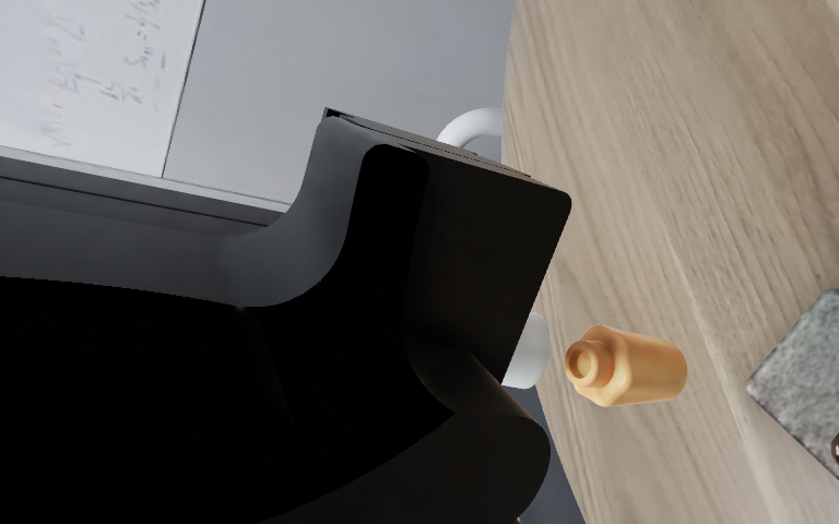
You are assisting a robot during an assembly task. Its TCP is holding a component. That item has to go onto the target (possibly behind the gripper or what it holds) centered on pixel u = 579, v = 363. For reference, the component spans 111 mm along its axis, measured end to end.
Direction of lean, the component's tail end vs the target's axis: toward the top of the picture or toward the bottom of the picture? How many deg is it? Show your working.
Leading end at (529, 350)
10 mm back along its center line: (490, 342)
If it were straight, that would be at (494, 347)
The difference has a component of 4.6 px toward the top of the picture
At about 4.53 px/mm, that's 4.6 / 4.53 = 1.0 mm
Its tail end leans asin(1.0 / 10) = 6° that way, so its leading end points toward the bottom of the picture
So: 6 degrees up
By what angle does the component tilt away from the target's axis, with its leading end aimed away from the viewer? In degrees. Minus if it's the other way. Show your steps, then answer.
If it were straight, the component would be seen about 49° from end-on
It's seen about 60° from end-on
Its tail end leans 60 - 49 = 11° away from the viewer, so its leading end points toward the viewer
So: -11
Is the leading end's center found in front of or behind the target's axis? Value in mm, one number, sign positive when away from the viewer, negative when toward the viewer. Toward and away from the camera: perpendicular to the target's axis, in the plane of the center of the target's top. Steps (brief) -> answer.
Leading end at (529, 350), target at (579, 363)
Gap along the axis ≈ 12.5 mm
Pushed straight on, it lands at (569, 354)
Its miss has a component of 10.1 px away from the viewer
Scale that way ≈ 3.09 px/mm
Offset = 10.1 / 3.09 = 3.3 mm
So: 3.3
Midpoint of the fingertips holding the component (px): (204, 268)
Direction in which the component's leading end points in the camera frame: [0.93, 0.23, 0.30]
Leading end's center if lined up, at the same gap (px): (538, 359)
